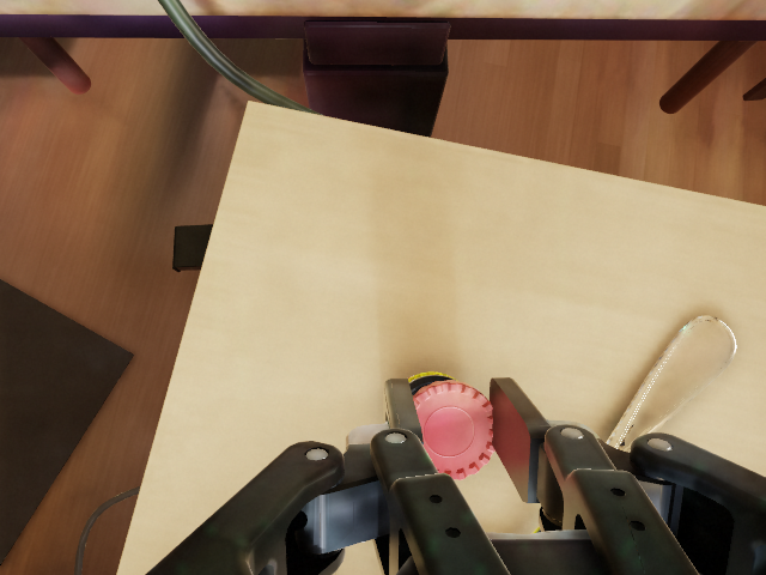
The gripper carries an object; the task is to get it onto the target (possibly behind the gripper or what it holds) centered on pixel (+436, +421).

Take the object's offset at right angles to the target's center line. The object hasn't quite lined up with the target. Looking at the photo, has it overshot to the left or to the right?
It has overshot to the right.

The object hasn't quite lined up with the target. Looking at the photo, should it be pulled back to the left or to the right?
It should be pulled back to the left.

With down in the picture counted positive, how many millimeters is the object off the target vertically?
1.4 mm

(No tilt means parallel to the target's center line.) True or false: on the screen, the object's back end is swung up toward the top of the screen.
False
